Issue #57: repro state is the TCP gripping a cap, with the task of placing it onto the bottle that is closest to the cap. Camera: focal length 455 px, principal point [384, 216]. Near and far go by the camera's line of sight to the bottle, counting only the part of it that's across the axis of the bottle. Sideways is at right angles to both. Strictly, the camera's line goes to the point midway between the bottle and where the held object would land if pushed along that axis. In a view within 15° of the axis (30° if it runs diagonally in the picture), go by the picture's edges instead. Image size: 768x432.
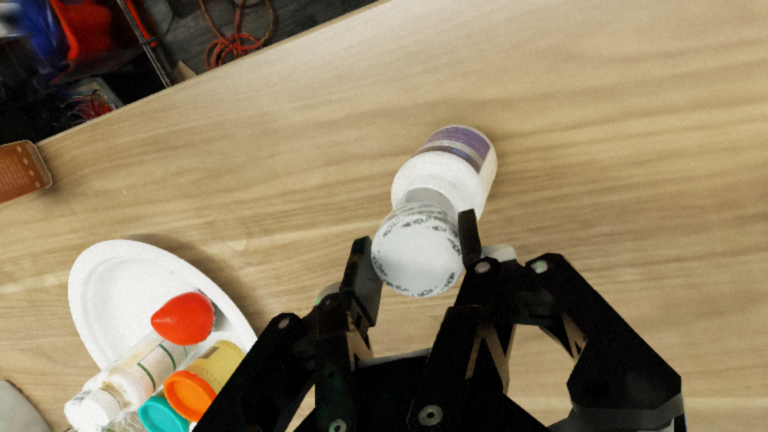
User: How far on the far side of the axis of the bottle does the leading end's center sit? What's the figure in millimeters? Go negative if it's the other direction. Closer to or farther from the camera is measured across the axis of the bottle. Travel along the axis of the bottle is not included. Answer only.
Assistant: 10
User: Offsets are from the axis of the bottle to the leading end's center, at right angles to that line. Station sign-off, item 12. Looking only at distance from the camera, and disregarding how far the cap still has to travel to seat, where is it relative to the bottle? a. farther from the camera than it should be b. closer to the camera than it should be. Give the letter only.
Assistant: a
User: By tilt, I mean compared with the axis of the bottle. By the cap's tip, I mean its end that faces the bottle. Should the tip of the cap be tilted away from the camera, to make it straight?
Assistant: No
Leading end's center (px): [421, 241]
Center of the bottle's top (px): [425, 216]
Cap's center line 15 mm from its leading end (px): [417, 256]
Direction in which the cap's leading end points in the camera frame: [0.18, -0.37, 0.91]
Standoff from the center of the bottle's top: 4 mm
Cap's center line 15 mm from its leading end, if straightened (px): [412, 257]
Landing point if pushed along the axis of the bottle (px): [423, 237]
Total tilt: 9°
